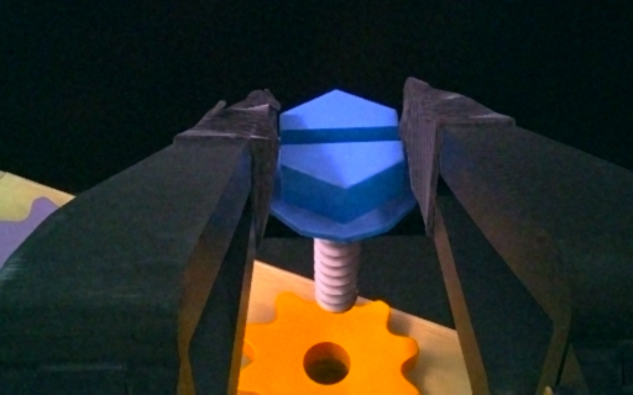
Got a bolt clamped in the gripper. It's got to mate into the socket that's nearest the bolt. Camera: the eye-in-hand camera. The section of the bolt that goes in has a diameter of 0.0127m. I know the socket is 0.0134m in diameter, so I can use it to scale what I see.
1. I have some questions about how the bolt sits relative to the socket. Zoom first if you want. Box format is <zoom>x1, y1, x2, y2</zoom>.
<zoom>200, 75, 520, 395</zoom>
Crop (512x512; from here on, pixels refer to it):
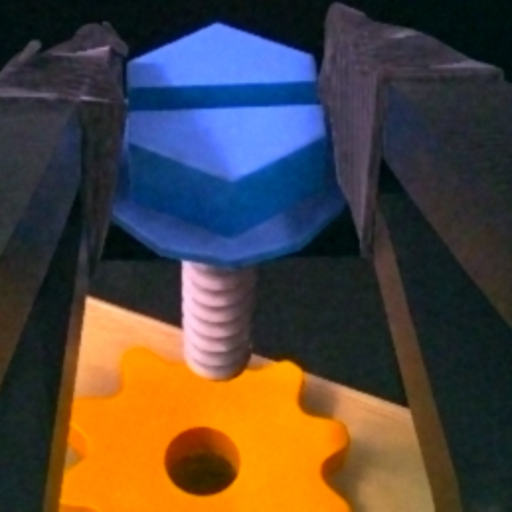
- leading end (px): (218,352)
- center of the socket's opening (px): (202,460)
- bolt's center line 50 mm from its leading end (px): (223,144)
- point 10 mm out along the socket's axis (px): (203,432)
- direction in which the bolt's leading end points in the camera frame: [0.01, 0.64, 0.77]
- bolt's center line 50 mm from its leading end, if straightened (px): (228,143)
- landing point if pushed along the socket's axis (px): (213,444)
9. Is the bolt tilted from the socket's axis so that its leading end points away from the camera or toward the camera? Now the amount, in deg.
0 degrees
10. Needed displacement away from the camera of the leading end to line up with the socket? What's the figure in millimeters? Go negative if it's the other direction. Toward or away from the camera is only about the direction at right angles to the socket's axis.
-3.3
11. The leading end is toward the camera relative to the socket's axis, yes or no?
no
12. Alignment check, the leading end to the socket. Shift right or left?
left
